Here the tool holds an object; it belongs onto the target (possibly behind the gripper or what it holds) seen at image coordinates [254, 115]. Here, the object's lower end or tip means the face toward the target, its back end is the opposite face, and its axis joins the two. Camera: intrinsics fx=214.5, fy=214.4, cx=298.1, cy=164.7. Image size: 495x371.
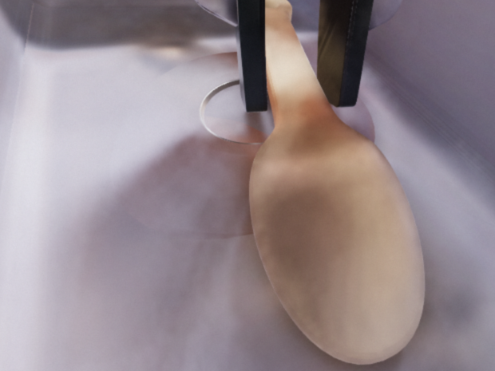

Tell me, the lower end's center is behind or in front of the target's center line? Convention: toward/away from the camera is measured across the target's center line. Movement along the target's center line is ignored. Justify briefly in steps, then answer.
Lower end at [296, 97], target at [254, 115]
Gap along the axis ≈ 2.3 mm
Pushed straight on, it lands at [295, 101]
Its miss has a component of 18.2 px away from the viewer
Scale that way ≈ 1.71 px/mm
Offset = 18.2 / 1.71 = 10.6 mm
Final answer: Behind
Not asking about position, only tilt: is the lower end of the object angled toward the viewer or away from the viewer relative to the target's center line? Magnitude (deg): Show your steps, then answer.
Lower end at [296, 97]
10 mm back along its center line: [300, 74]
If it were straight, that would be at [300, 74]
The difference has a component of 0.1 px toward the viewer
At about 1.58 px/mm, that's 0.1 / 1.58 = 0.1 mm
Its back end leans asin(0.1 / 10) = 1° that way, so its lower end points away from the viewer
Final answer: Away, 1°
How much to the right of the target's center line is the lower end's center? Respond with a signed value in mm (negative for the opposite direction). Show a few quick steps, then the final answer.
Lower end at [296, 97], target at [254, 115]
Gap along the axis ≈ 2.3 mm
Pushed straight on, it lands at [295, 101]
Its miss has a component of 39.7 px to the right
Scale that way ≈ 2.59 px/mm
Offset = 39.7 / 2.59 = 15.3 mm
Final answer: 15.3
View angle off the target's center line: 48°
